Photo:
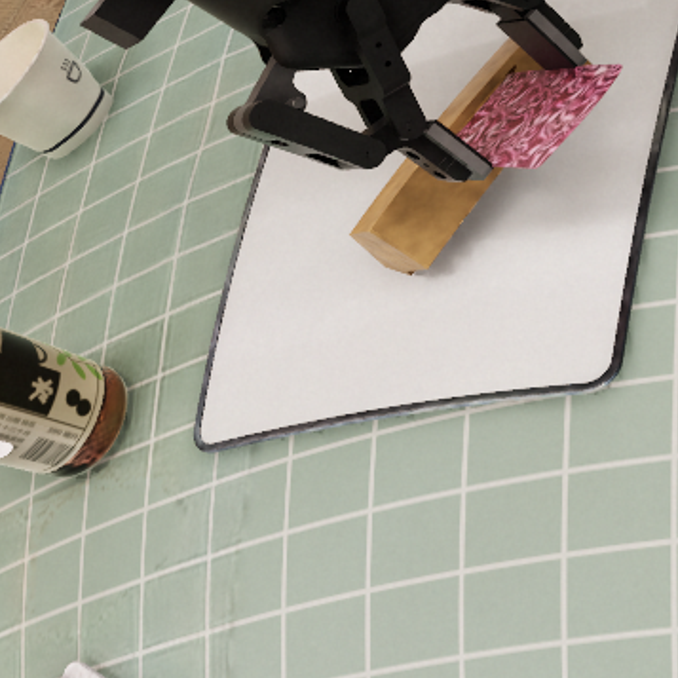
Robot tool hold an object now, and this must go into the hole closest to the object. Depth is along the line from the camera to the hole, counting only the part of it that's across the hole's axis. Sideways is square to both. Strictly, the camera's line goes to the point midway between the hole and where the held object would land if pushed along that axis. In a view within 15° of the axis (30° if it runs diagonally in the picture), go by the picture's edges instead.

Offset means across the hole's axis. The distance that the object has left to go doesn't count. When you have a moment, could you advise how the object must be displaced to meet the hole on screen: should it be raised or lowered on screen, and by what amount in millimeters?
Raised, 2 mm

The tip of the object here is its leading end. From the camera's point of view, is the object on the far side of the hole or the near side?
The near side

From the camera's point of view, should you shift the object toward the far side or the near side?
The far side

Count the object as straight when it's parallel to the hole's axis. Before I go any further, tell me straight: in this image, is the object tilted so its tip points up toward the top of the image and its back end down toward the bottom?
Yes

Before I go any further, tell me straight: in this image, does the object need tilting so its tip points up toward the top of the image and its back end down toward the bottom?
No
